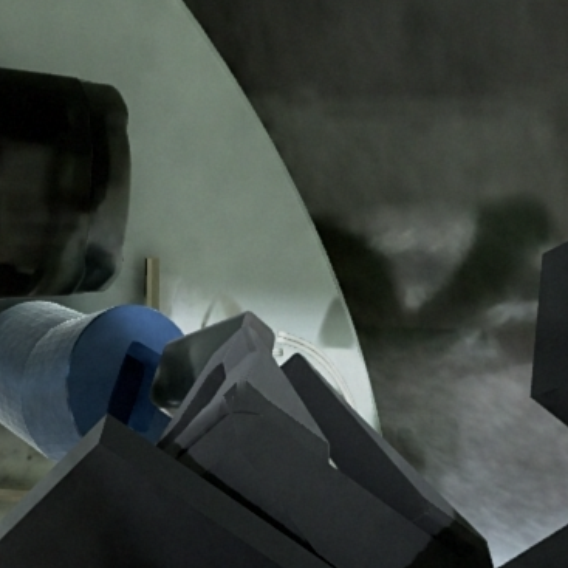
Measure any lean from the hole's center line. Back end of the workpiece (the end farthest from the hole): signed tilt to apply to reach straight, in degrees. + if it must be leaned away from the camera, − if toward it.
-6.9°
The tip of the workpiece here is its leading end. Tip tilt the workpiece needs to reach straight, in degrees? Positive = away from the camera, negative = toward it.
+6.9°
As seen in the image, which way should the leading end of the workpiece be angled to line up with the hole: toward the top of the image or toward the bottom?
top
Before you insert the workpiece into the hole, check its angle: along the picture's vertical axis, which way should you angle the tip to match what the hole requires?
Up
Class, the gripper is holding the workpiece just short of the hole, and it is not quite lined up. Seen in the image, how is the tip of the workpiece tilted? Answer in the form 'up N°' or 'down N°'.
down 7.2°
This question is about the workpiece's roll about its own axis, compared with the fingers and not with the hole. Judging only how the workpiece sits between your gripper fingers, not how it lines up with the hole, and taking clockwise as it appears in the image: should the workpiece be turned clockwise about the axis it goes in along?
Yes
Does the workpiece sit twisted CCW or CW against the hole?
It sits twisted 6.2° CW.
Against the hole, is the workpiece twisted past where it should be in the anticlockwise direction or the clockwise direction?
clockwise
